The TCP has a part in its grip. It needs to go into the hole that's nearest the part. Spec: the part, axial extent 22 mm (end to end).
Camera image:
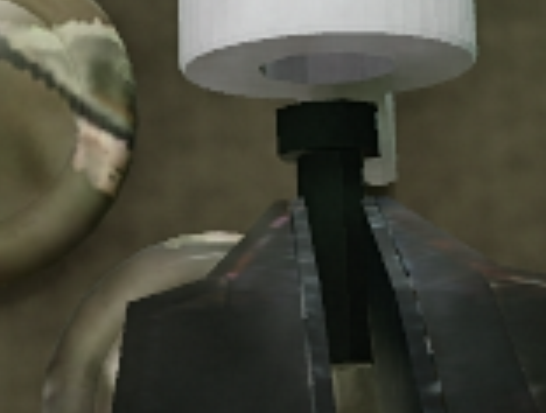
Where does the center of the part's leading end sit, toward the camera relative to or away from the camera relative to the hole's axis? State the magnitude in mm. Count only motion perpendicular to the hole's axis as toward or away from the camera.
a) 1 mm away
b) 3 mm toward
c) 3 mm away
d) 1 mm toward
c
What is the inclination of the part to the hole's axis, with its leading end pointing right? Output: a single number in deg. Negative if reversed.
-1
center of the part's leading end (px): [327, 110]
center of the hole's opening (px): [327, 68]
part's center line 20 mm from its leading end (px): [339, 346]
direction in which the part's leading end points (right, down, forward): [-0.03, -0.97, 0.23]
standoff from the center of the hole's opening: 3 mm
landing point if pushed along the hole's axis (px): [326, 75]
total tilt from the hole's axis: 1 degree
